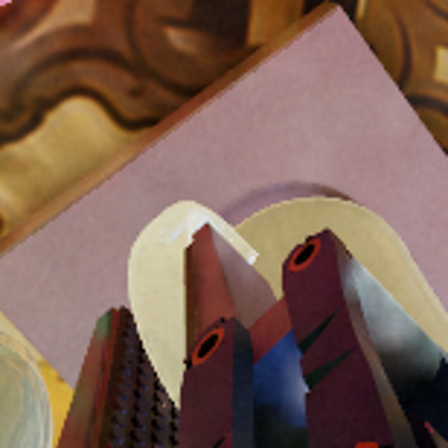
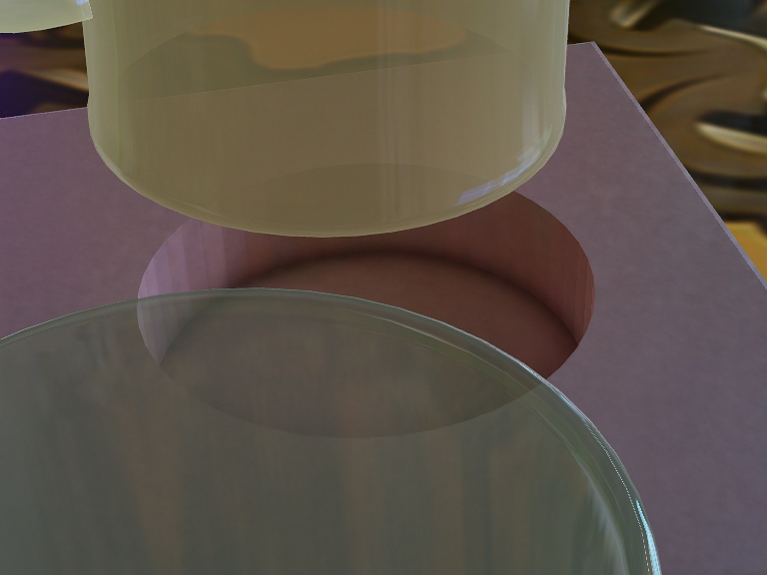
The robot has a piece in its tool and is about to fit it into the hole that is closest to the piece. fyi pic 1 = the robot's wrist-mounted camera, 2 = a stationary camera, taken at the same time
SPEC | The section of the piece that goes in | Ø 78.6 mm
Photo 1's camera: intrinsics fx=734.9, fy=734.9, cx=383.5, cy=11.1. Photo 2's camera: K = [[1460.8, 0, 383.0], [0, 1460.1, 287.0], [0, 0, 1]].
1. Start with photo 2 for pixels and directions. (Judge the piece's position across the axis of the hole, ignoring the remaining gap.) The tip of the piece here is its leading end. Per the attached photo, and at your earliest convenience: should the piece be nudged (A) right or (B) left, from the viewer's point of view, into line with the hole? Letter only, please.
A
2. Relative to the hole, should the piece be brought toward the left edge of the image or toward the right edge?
It should be brought toward the right edge.
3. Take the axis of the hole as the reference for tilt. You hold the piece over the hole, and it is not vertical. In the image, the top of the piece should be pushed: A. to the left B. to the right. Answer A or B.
A
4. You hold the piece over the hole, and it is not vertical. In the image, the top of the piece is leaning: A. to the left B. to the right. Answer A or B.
B
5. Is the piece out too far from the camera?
Yes
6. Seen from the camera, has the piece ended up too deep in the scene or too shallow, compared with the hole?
Too deep
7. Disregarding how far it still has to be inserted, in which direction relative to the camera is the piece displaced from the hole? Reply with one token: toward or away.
away
